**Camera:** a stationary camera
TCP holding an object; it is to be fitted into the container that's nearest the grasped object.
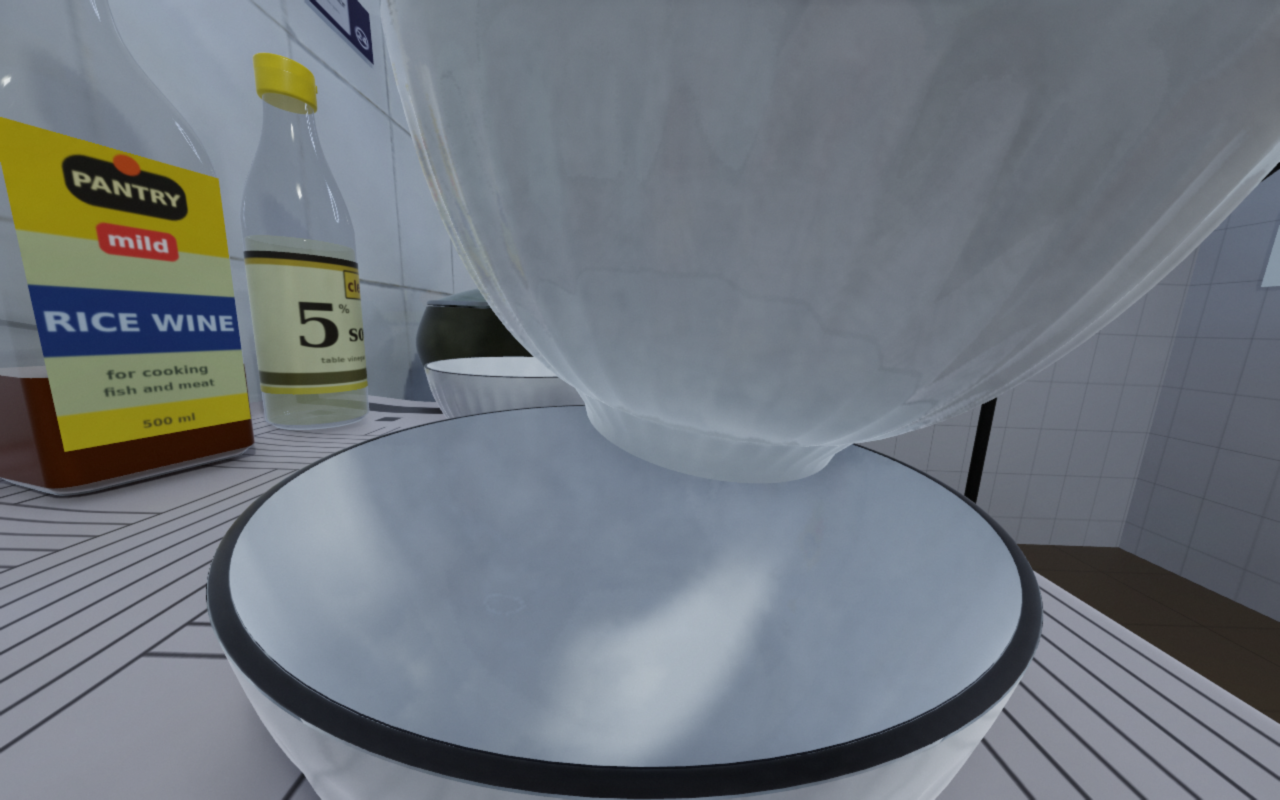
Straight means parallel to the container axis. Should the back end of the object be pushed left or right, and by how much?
Left, 5.9°

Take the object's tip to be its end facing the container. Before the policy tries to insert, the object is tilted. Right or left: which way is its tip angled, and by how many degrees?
Left, 5.9 degrees

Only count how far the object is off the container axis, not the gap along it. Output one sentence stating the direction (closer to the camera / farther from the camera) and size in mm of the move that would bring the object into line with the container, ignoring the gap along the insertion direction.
Move it 16 mm closer to the camera.

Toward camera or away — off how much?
16 mm away from the camera.

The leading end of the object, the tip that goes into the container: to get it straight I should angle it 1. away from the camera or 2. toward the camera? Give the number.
2

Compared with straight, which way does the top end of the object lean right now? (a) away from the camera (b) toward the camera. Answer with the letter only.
b

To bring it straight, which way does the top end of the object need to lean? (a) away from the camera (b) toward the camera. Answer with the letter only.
a

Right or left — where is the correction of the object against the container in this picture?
Left

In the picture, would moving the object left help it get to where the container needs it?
Yes

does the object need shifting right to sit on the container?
no
